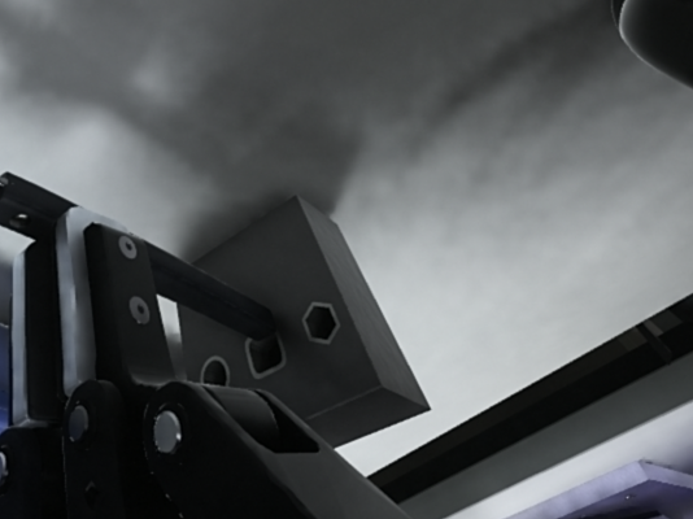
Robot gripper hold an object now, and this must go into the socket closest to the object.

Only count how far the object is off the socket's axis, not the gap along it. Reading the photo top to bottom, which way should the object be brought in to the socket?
Toward the bottom
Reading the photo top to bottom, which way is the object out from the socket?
Toward the top
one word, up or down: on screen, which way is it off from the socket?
up
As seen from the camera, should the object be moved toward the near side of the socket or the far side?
near
